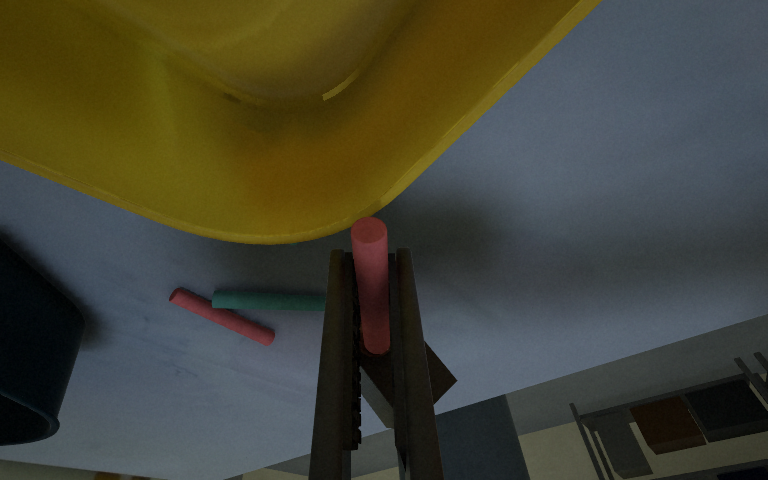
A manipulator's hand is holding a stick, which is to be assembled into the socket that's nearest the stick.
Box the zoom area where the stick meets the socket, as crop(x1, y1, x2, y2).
crop(330, 280, 440, 390)
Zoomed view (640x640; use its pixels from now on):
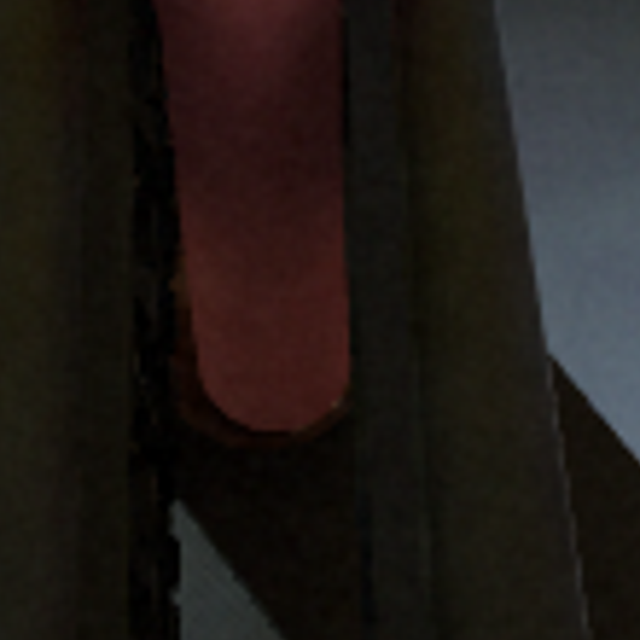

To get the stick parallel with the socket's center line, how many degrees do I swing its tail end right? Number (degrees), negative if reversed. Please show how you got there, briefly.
Leading end at (275, 357)
30 mm back along its center line: (260, 163)
If it were straight, that would be at (360, 258)
The difference has a component of 97.0 px left
At about 16.93 px/mm, that's 97.0 / 16.93 = 5.7 mm
Its tail end leans asin(5.7 / 30) = 11° that way, so its leading end points right
Answer: 11

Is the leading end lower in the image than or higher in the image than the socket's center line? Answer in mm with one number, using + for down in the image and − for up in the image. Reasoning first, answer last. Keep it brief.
Leading end at (275, 357), socket at (261, 327)
Gap along the axis ≈ 2.9 mm
Pushed straight in, it lands at (268, 365)
Its miss has a component of 37.8 px down in the image
Scale that way ≈ 14.24 px/mm
Offset = 37.8 / 14.24 = 2.7 mm
Answer: 2.7

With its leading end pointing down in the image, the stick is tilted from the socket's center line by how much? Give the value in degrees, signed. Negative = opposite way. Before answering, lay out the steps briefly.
Leading end at (275, 357)
30 mm back along its center line: (260, 163)
If it were straight, that would be at (360, 258)
The difference has a component of 95.6 px up in the image
At about 16.99 px/mm, that's 95.6 / 16.99 = 5.6 mm
Its tail end leans asin(5.6 / 30) = 11° that way, so its leading end points down in the image
Answer: 11

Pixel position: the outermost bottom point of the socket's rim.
(259, 437)

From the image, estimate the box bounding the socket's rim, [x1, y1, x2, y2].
[154, 221, 365, 437]

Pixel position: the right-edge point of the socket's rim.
(365, 331)
